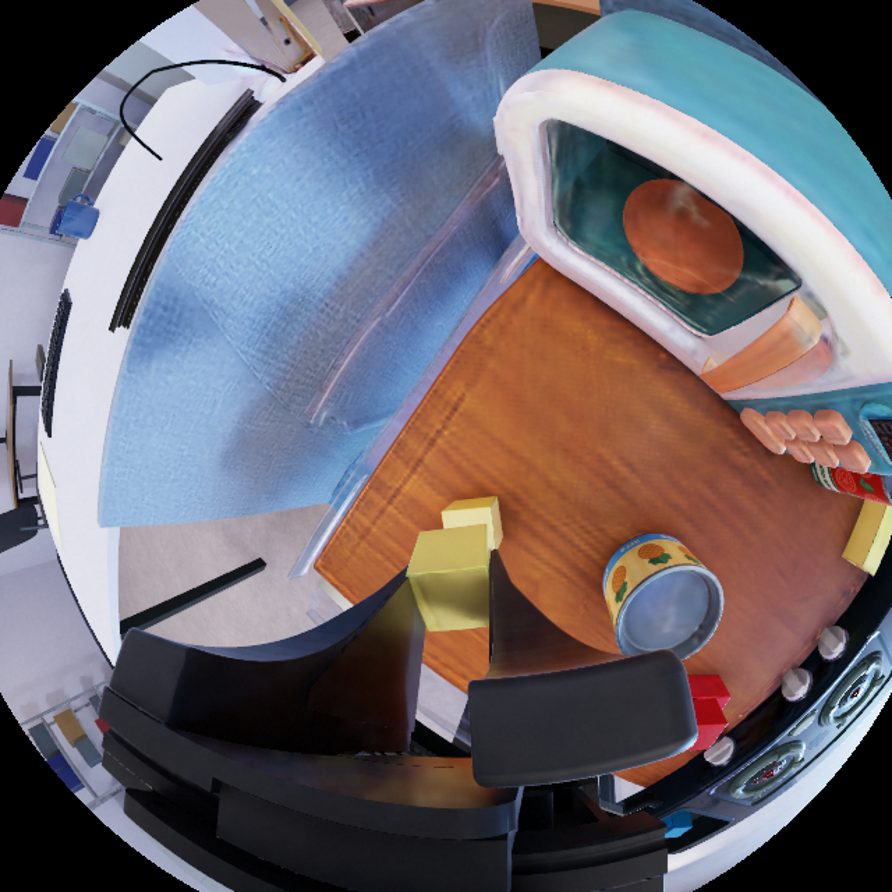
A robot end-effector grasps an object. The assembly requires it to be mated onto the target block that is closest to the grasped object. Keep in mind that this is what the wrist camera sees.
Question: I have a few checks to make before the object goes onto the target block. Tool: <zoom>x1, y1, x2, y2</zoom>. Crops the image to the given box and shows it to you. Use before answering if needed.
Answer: <zoom>380, 450, 570, 640</zoom>
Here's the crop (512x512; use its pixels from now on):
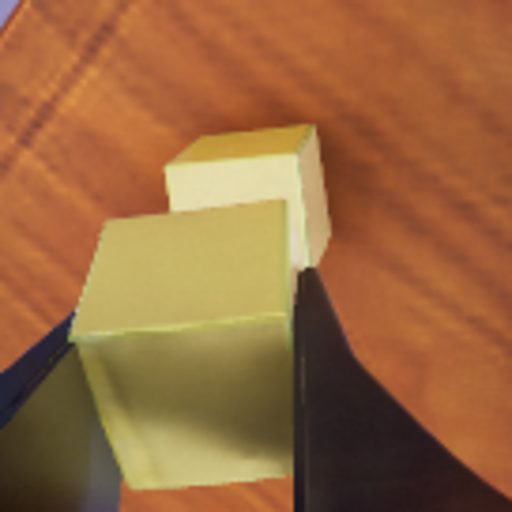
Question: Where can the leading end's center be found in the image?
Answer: [215, 286]
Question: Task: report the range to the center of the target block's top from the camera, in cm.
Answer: 20.6 cm
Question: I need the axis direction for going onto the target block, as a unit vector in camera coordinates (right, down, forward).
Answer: [0.28, -0.08, 0.96]
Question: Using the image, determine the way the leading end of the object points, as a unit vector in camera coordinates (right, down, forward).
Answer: [0.10, -0.32, 0.94]
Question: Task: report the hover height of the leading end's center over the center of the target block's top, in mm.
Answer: 53.6 mm
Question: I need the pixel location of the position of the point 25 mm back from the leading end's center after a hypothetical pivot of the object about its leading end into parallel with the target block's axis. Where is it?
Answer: [170, 353]
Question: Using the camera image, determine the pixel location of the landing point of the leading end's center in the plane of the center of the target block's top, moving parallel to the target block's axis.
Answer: [275, 192]
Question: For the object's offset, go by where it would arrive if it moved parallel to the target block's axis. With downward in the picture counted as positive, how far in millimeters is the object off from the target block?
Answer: -7.5 mm
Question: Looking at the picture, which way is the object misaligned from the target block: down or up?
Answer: Up
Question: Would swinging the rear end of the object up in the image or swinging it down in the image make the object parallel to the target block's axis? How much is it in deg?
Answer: Up, 14.1 deg
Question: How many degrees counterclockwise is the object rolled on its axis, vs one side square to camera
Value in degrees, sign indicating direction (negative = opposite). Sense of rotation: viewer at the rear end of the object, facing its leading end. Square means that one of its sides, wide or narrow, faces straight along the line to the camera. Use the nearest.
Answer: +16.5
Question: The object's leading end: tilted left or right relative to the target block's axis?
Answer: Left
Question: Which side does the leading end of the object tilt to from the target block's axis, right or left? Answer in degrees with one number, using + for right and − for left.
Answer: -9.8
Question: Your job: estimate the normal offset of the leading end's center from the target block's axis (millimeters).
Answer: 10.9 mm
